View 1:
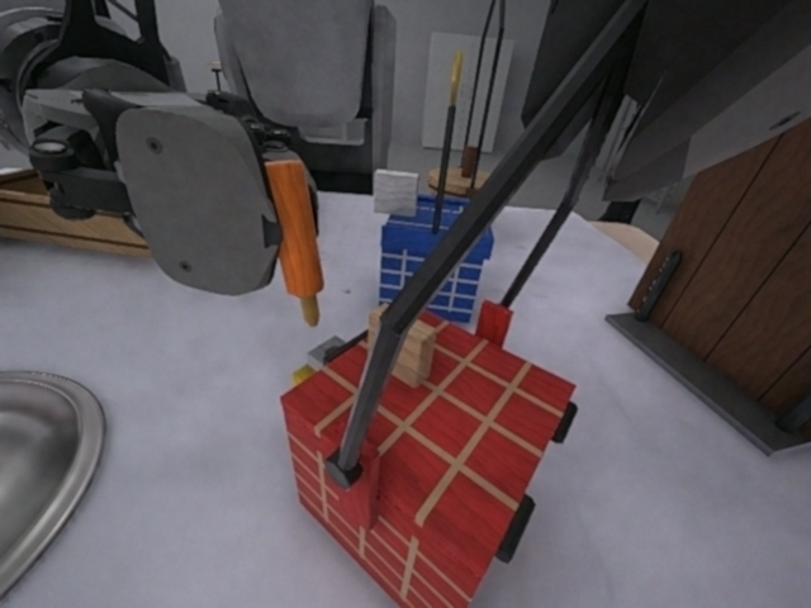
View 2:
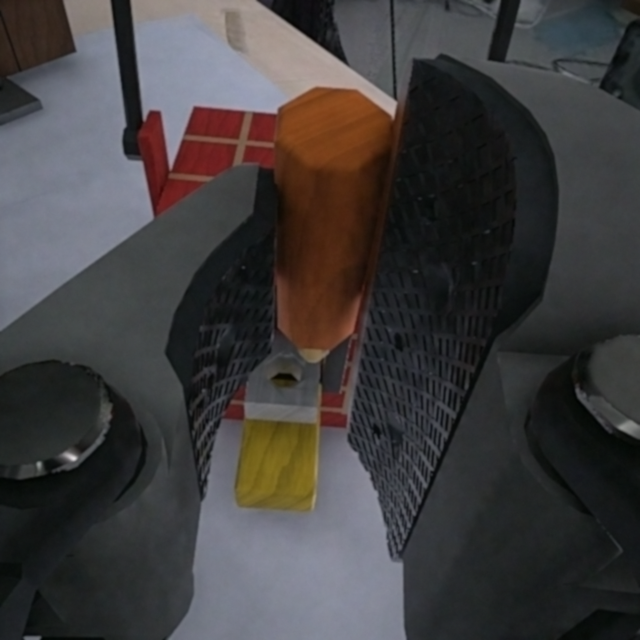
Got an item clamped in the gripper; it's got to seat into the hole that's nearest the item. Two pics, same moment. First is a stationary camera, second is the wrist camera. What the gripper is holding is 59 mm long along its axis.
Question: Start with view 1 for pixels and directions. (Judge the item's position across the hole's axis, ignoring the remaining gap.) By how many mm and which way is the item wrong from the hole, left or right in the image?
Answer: 7.9 mm left

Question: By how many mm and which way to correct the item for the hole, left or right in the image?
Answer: 7.9 mm right

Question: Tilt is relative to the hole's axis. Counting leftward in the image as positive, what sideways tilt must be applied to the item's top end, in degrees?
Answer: -6°

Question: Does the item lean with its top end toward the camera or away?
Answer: away

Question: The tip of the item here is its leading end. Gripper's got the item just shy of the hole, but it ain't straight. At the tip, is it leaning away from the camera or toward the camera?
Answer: Toward

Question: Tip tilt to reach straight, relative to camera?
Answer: 8° away from the camera.
